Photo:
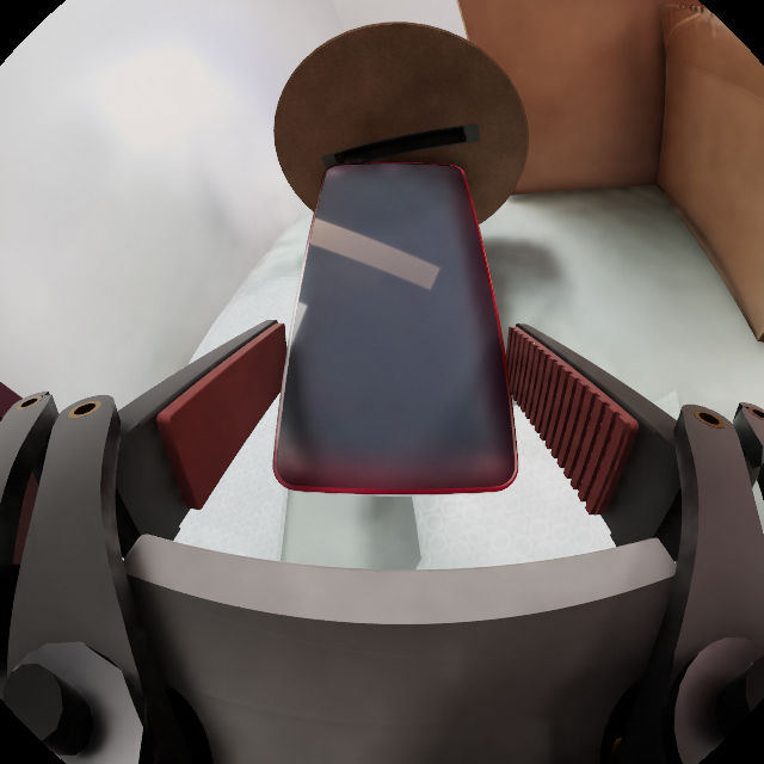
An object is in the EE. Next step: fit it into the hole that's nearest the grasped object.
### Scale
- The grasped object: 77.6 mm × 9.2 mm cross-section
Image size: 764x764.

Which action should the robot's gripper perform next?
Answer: Tilt the object's rear end 6° left and 7° towards the camera, pivoting on its leading end. Turn it 16° counterclockwise, as seen from its rear end. Move the object 11 mm towards the camera. Then push it straight in.

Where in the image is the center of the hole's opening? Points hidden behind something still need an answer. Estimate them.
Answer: (398, 145)

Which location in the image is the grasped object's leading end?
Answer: (394, 168)

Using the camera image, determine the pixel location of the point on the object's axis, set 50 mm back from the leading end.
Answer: (395, 221)

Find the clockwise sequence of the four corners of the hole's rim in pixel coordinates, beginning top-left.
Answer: (333, 154), (464, 126), (467, 141), (339, 167)

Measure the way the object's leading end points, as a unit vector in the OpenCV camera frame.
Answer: [0.02, -0.92, 0.39]

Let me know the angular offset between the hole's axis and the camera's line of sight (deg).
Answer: 19°

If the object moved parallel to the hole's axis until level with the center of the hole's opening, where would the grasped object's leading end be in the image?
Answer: (395, 161)
